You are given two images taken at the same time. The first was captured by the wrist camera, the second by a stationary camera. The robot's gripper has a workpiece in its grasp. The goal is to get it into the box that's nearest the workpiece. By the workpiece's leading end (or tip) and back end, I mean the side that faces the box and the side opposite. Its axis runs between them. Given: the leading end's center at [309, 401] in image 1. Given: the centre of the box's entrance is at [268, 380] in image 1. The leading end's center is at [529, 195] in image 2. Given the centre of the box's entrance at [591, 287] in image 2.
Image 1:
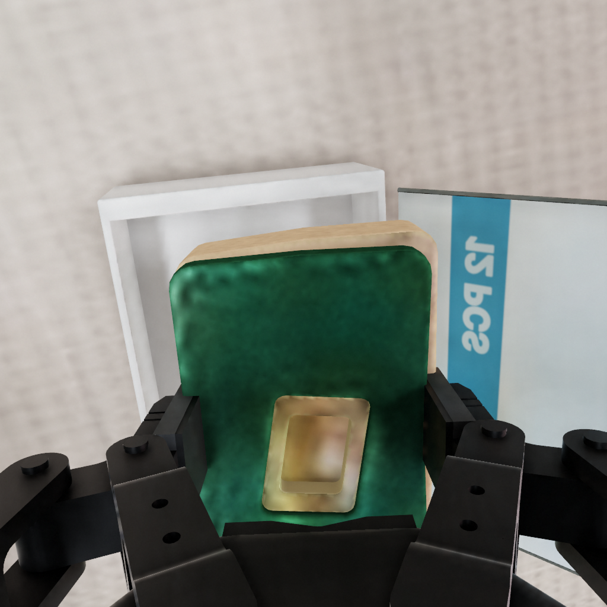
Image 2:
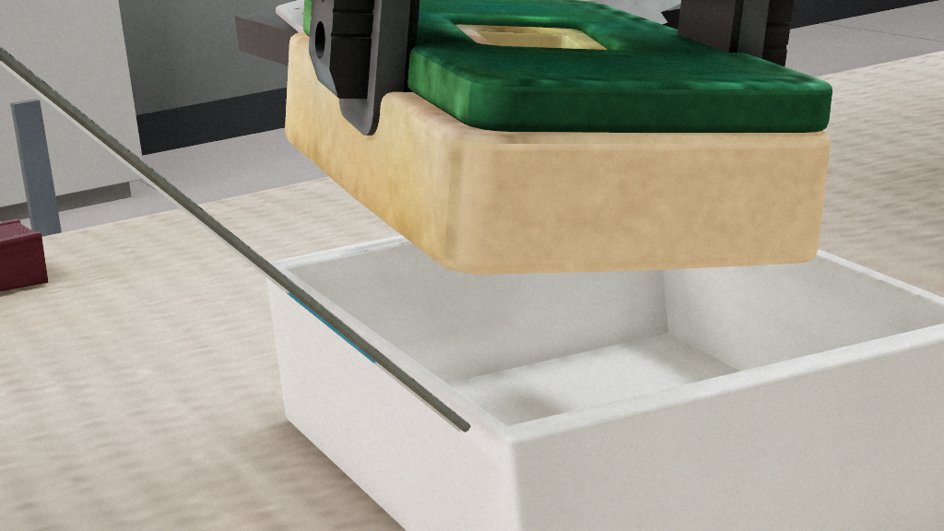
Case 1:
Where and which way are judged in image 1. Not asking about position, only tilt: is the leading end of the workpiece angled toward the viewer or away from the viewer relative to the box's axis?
Away

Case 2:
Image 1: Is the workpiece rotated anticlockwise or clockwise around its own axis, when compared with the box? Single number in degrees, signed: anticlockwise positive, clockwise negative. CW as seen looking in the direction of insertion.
-0.8

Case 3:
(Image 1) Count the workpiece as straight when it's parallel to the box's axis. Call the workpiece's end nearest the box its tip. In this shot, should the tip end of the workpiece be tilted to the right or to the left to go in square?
It should be tilted to the left.

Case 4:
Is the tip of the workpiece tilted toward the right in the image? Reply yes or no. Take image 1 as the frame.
yes

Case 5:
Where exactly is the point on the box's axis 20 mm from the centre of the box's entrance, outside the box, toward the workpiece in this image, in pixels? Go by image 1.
[276, 408]

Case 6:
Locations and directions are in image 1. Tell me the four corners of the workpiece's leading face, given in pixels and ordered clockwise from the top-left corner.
[178, 231], [420, 218], [418, 542], [218, 552]

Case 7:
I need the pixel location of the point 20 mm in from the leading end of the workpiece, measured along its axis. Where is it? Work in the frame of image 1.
[310, 434]

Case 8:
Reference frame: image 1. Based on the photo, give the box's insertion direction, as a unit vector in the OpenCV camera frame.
[-0.18, -0.32, 0.93]

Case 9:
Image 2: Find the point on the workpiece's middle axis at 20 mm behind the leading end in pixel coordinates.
[538, 87]

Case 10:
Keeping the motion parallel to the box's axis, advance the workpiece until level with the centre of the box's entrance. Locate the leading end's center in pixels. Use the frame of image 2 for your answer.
[540, 298]

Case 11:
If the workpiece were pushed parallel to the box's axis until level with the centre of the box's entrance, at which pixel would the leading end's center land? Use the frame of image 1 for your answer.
[298, 374]
